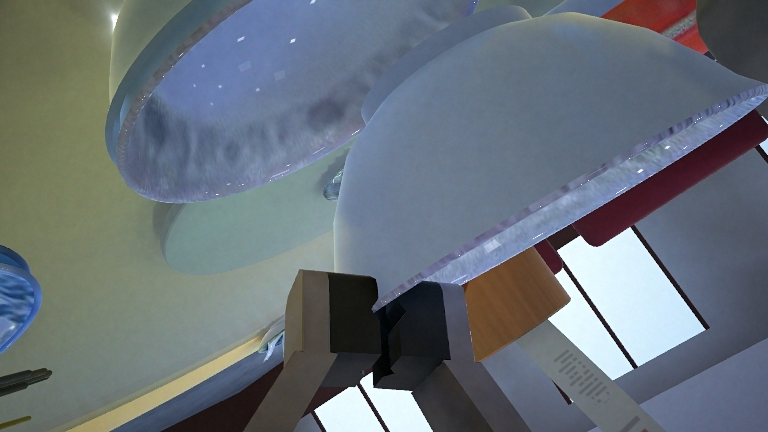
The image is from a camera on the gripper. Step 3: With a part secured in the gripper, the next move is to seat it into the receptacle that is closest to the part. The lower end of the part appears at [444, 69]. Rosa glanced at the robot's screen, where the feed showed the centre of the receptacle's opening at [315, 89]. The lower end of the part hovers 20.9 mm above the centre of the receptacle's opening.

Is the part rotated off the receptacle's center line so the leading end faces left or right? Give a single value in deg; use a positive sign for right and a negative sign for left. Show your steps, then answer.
Leading end at [444, 69]
30 mm back along its center line: [504, 167]
If it were straight, that would be at [511, 163]
The difference has a component of 8.1 px left
At about 4.06 px/mm, that's 8.1 / 4.06 = 2.0 mm
Its tail end leans asin(2.0 / 30) = 4° that way, so its leading end points right
So: 4
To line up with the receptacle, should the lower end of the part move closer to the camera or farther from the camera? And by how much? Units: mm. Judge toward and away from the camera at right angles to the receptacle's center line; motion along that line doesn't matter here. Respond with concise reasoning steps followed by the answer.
Leading end at [444, 69], receptacle at [315, 89]
Gap along the axis ≈ 20.9 mm
Pushed straight in, it lands at [401, 8]
Its miss has a component of 16.3 px closer to the camera
Scale that way ≈ 1.5 px/mm
Offset = 16.3 / 1.5 = 10.9 mm
So: farther, 10.9 mm
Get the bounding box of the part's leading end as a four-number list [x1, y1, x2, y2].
[360, 4, 528, 124]
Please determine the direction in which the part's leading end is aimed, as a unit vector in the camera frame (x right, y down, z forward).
[-0.48, -0.86, 0.18]
